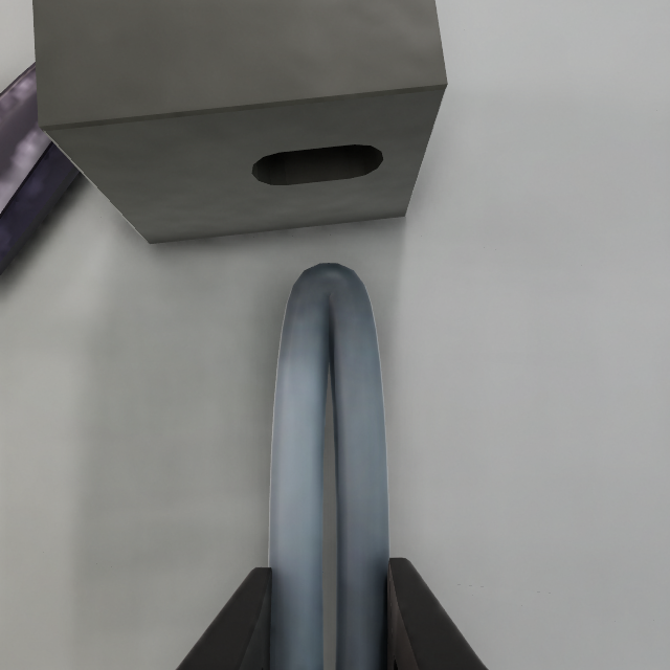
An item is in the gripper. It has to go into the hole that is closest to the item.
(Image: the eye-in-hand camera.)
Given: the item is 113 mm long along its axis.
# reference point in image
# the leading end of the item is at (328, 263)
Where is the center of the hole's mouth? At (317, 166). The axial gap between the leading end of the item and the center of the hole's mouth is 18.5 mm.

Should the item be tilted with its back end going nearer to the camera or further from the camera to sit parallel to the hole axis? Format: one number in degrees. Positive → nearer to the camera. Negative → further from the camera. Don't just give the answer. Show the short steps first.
If it were straight, the item would be seen about 75° from end-on
It's seen about 72° from end-on
Its back end leans 75 - 72 = 3° nearer to the camera, so its leading end points further from the camera
So: -3
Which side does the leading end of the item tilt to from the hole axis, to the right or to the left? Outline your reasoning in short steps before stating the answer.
Leading end at (328, 263)
50 mm back along its center line: (329, 552)
If it were straight, that would be at (361, 549)
The difference has a component of 32.4 px to the left
At about 5.97 px/mm, that's 32.4 / 5.97 = 5.4 mm
Its back end leans asin(5.4 / 50) = 6° that way, so its leading end points to the right
So: Right
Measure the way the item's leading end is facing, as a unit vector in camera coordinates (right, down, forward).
[0.00, -0.98, 0.20]
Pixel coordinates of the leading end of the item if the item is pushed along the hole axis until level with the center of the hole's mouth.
(317, 167)
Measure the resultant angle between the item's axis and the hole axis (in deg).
7
